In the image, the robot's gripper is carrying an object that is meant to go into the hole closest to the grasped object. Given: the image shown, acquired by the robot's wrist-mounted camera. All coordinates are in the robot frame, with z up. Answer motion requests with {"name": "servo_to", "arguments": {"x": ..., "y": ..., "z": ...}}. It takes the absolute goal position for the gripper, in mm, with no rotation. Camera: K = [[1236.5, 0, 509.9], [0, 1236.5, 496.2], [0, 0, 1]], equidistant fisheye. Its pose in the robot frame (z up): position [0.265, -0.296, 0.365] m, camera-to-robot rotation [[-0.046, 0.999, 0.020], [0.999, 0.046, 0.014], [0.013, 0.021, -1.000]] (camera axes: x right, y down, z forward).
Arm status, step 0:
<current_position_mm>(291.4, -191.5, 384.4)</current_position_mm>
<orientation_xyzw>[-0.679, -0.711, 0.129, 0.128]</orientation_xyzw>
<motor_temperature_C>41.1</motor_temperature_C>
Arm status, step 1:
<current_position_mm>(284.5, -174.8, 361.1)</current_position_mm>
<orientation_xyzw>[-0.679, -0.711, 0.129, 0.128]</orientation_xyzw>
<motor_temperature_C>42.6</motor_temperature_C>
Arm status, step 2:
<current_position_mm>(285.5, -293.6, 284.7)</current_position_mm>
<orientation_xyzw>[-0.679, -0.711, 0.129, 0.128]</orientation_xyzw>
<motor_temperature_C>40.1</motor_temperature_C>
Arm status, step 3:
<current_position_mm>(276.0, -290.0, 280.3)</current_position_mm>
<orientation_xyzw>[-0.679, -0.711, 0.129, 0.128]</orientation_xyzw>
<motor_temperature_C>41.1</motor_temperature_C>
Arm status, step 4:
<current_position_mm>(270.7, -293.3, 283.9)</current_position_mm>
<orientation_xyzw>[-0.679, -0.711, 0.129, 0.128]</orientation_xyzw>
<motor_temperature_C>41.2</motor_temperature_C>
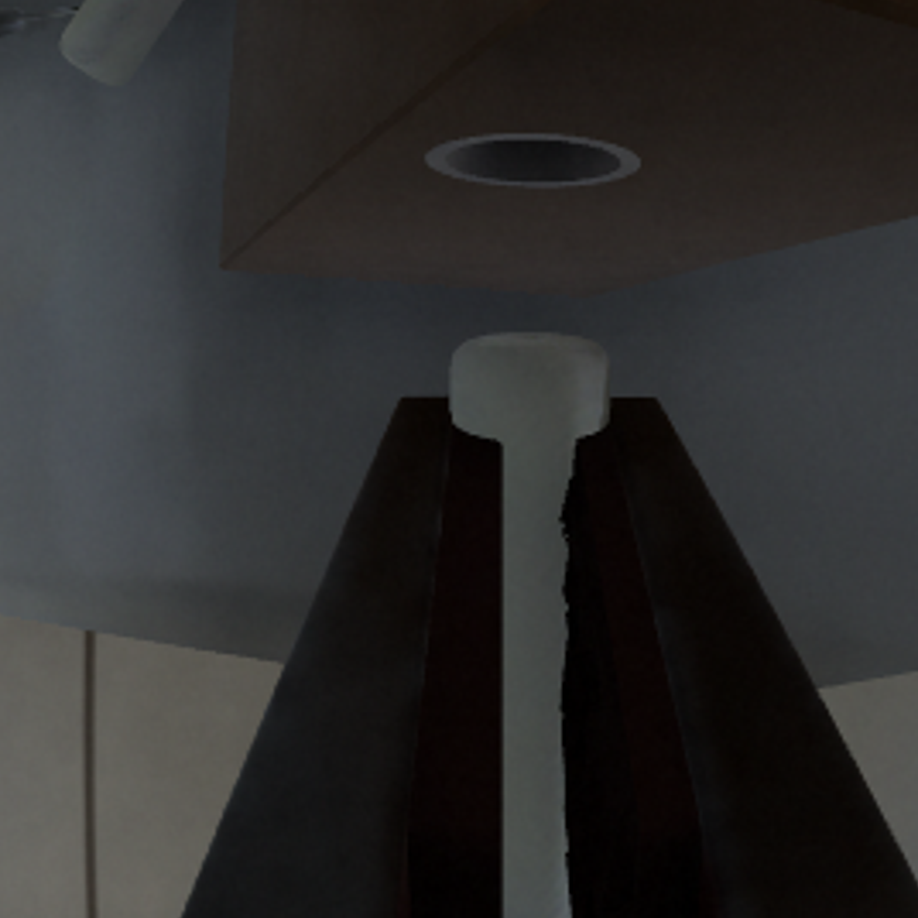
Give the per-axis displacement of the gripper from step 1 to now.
(-13.8, -118.5, -77.2)
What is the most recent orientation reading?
[-0.679, -0.711, 0.129, 0.128]
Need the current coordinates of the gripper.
(270.7, -293.3, 283.9)
